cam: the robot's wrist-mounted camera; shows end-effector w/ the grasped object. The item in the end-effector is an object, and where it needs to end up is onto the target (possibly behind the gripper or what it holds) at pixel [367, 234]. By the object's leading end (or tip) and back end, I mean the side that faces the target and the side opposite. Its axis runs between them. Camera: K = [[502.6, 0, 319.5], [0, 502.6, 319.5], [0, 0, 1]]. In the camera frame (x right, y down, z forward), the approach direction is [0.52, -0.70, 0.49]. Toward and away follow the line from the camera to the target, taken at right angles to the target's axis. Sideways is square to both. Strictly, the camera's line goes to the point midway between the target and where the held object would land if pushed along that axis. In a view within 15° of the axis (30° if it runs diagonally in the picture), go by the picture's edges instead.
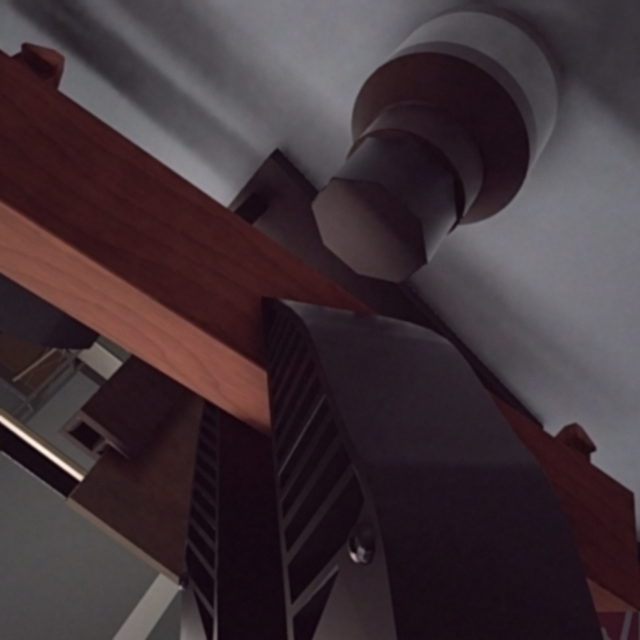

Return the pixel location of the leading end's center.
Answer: (345, 264)
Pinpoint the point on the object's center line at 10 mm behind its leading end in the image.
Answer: (331, 293)
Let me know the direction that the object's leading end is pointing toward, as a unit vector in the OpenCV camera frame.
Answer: [0.34, -0.70, 0.63]
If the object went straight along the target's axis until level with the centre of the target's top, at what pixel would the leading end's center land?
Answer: (371, 230)
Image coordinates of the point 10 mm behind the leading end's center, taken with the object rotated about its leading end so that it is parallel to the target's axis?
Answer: (323, 293)
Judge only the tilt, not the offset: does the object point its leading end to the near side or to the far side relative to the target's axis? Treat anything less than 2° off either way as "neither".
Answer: Far side
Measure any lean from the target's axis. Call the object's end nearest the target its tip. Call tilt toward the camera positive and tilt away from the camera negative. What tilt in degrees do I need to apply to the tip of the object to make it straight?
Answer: +10°
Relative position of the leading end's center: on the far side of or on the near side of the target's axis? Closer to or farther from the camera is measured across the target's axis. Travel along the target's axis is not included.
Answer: Near side
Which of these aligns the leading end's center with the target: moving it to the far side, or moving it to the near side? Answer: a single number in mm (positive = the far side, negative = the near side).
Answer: +2
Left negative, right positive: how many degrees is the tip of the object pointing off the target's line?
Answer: -8°
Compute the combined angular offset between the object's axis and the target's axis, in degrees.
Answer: 13°
